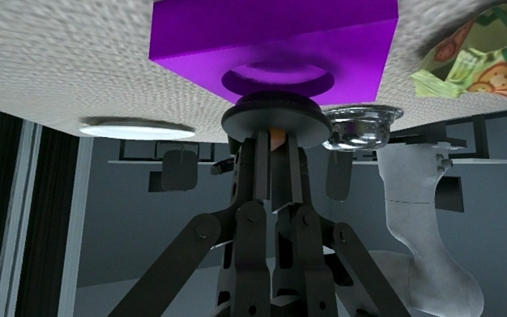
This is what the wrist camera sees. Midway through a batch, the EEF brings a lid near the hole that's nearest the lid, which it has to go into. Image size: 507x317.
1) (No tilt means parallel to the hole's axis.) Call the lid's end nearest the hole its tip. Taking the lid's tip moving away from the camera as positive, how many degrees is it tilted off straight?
12.9°
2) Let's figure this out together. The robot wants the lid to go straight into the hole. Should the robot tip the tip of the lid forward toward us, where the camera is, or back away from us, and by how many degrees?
Forward toward us, 12.9 degrees.
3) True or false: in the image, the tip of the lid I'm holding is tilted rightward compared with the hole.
True
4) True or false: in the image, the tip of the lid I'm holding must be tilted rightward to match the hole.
False
